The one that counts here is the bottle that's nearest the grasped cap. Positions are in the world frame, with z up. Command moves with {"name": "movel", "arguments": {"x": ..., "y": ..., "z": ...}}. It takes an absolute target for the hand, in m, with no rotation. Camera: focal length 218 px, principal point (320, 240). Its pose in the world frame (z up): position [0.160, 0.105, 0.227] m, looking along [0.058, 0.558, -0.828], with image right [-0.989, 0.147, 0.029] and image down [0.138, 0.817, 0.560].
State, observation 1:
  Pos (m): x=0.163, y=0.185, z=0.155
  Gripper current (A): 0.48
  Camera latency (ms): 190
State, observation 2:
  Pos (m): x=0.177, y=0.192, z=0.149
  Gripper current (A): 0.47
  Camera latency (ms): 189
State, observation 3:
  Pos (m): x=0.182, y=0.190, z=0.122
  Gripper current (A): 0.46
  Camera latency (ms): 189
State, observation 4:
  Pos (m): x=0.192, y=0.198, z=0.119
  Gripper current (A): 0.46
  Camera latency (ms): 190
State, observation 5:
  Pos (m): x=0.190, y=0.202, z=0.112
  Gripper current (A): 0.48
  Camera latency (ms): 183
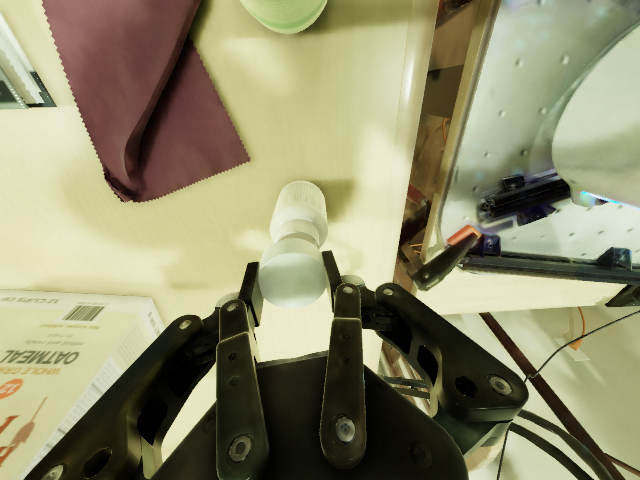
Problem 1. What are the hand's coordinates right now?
x=0.190, y=0.202, z=0.112
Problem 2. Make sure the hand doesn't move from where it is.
{"name": "movel", "arguments": {"x": 0.190, "y": 0.202, "z": 0.112}}
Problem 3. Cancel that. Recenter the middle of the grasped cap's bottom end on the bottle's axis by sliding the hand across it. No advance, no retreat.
{"name": "movel", "arguments": {"x": 0.188, "y": 0.202, "z": 0.112}}
